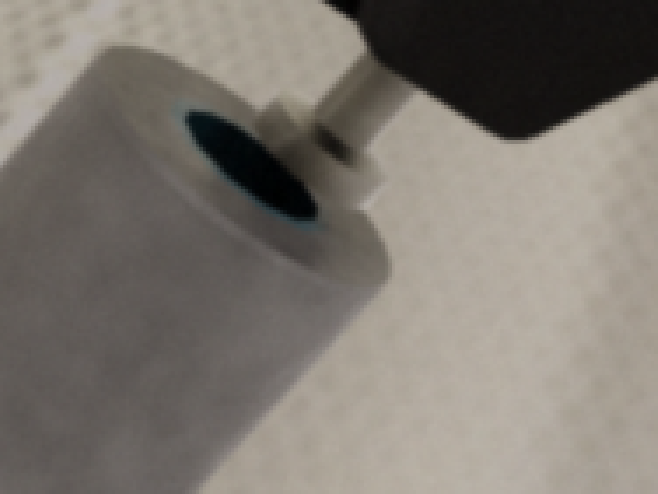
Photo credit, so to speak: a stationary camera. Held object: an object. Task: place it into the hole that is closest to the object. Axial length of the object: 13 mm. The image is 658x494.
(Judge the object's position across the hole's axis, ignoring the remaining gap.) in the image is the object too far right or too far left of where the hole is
too far right

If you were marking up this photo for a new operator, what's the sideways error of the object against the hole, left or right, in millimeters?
Right, 2.5 mm

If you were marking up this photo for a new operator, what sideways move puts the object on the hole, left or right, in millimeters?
Left, 2.5 mm
